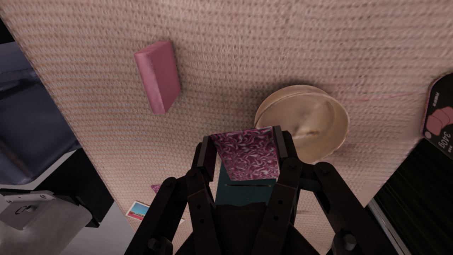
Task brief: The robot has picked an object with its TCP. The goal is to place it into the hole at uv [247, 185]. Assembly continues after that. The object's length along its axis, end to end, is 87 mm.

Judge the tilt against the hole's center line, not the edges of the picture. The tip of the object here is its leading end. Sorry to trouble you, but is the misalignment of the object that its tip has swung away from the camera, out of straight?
Yes

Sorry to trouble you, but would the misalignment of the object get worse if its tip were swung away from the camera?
Yes

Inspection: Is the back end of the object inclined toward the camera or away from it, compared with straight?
The back end is inclined 9.3° toward the camera.

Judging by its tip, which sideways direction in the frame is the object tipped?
Right

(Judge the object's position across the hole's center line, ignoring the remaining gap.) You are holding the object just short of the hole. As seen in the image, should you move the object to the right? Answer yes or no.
No

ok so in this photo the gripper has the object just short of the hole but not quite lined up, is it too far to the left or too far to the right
too far to the right

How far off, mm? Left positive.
-9.2 mm

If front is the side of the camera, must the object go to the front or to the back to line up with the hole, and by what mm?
To the back, 20.5 mm.
